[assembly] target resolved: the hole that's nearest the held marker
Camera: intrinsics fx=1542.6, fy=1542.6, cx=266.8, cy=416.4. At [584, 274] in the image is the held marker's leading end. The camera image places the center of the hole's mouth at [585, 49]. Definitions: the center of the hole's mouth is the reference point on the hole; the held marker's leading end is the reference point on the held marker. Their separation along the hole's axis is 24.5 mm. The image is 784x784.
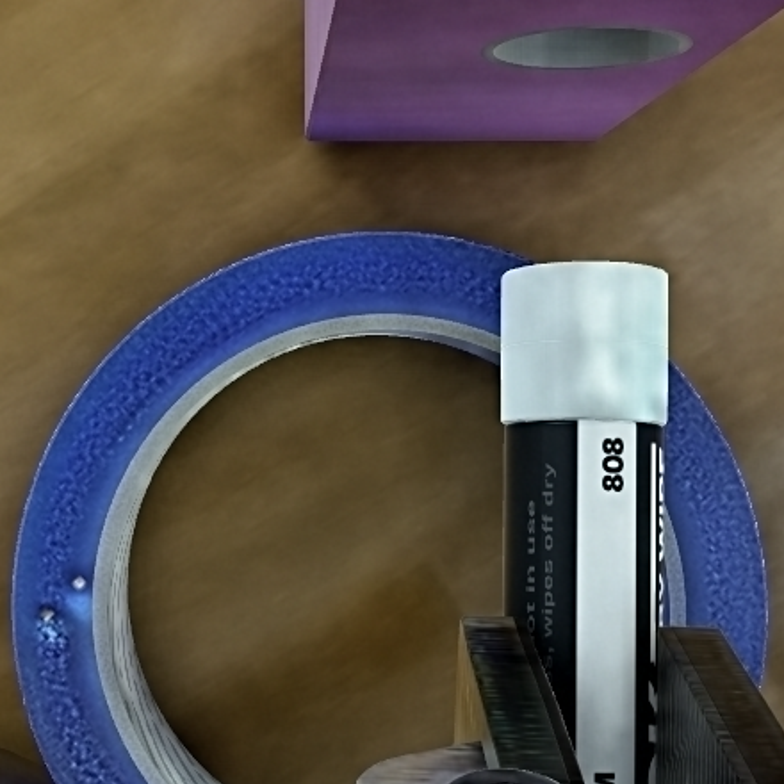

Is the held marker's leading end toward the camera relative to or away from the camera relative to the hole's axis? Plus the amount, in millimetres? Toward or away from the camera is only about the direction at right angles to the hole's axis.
away, 2.3 mm
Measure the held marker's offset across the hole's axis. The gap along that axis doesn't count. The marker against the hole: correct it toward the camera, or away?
toward the camera
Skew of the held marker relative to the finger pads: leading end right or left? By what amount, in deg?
0 deg
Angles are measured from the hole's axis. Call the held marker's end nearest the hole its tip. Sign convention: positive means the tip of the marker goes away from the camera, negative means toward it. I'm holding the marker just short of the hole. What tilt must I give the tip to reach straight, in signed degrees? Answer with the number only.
-6
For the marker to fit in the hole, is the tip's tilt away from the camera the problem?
Yes
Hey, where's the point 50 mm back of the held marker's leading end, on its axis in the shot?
[581, 729]
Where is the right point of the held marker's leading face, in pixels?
[668, 273]
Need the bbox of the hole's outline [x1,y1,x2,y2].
[493, 28, 679, 67]
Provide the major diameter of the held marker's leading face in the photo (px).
166 px
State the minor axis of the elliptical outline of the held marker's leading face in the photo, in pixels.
27 px
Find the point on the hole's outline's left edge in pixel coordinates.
[493, 53]
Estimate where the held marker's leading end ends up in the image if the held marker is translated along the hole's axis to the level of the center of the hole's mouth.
[584, 53]
